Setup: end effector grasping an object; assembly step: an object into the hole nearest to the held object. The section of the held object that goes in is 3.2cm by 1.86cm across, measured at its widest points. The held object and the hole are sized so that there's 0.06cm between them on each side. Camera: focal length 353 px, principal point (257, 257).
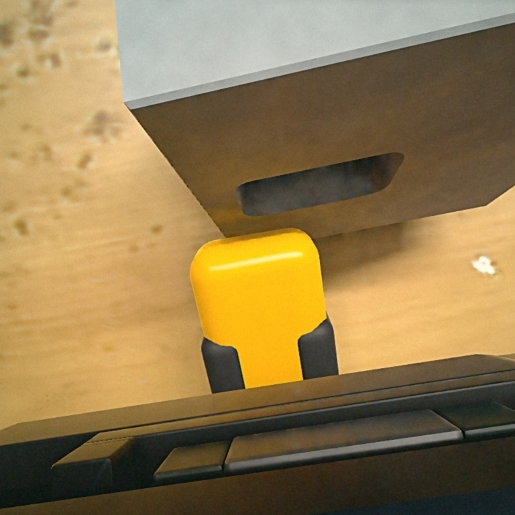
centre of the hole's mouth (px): (316, 189)
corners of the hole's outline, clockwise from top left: (230, 185), (410, 148), (384, 192), (246, 219)
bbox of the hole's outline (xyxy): [230, 148, 410, 219]
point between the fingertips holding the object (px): (289, 448)
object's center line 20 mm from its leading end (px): (263, 314)
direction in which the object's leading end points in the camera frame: [-0.17, -0.94, -0.30]
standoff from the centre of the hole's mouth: 5 mm
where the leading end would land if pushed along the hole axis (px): (246, 216)

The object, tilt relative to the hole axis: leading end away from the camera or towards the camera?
towards

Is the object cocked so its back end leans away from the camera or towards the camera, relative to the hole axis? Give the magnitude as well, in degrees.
31° away

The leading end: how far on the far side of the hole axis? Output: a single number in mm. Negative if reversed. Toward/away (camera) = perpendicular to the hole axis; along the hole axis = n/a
8

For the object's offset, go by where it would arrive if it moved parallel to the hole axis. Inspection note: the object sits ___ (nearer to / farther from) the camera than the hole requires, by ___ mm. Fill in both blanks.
Farther from, 8 mm

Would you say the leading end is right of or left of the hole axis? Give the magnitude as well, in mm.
16 mm left

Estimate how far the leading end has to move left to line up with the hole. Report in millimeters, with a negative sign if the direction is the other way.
-16

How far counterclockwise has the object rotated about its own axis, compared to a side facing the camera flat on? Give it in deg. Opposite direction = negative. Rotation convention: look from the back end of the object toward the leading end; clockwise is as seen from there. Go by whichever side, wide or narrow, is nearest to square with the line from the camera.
3

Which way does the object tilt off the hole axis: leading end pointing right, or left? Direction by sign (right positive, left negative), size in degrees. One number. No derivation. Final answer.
2

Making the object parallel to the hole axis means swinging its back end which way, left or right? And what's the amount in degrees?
2° right
